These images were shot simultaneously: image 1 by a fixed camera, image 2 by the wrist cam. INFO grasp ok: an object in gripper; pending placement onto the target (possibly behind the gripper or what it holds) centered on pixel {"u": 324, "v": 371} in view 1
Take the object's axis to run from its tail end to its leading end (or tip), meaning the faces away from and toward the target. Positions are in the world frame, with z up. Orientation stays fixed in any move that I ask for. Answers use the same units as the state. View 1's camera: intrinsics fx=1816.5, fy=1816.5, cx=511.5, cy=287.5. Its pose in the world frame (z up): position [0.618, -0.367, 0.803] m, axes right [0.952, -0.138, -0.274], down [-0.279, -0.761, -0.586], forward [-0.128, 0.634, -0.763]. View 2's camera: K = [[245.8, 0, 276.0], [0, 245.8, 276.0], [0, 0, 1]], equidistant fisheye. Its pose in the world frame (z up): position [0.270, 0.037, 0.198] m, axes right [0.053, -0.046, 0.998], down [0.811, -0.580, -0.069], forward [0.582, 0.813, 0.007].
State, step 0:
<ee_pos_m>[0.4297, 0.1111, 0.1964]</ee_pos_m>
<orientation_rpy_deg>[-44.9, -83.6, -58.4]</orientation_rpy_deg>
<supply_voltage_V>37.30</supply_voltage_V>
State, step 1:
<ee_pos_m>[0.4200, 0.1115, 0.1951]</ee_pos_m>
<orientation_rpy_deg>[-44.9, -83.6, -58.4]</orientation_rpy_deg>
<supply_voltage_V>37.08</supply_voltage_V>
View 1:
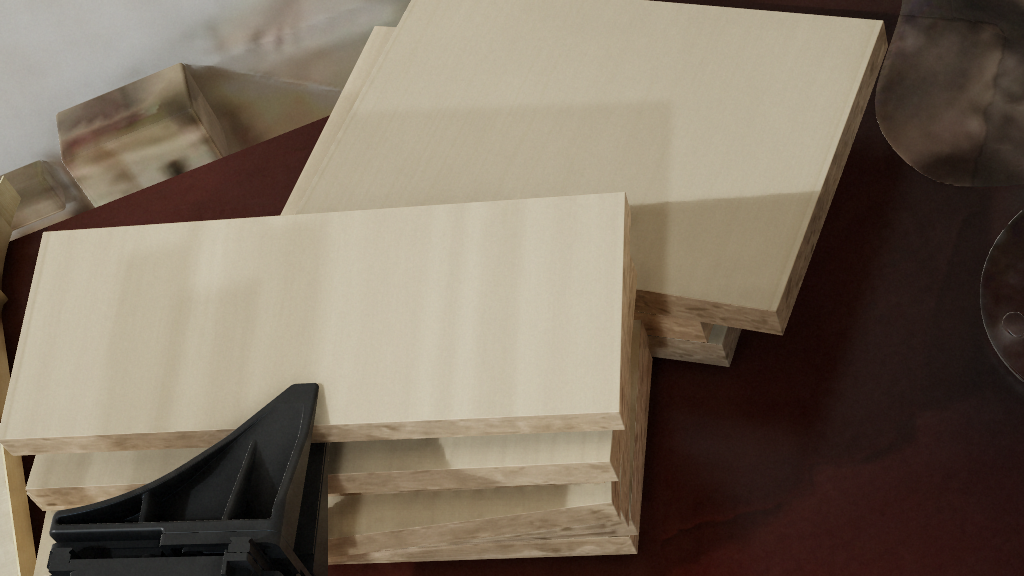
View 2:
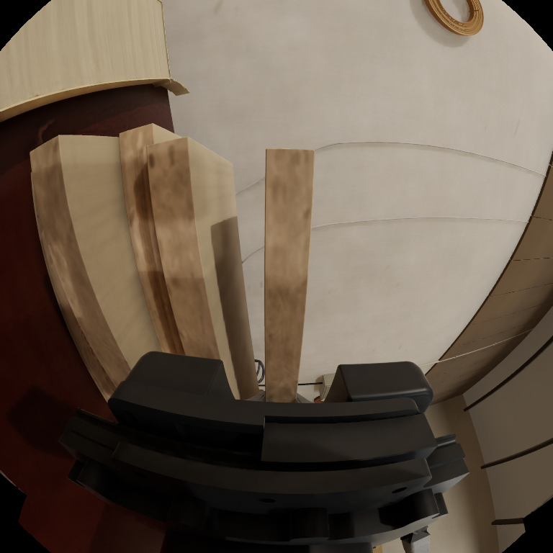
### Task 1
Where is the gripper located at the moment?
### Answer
[0.4200, 0.1115, 0.1951]
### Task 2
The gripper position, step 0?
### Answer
[0.4297, 0.1111, 0.1964]
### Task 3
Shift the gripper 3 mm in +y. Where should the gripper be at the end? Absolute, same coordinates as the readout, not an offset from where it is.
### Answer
[0.4200, 0.1145, 0.1951]
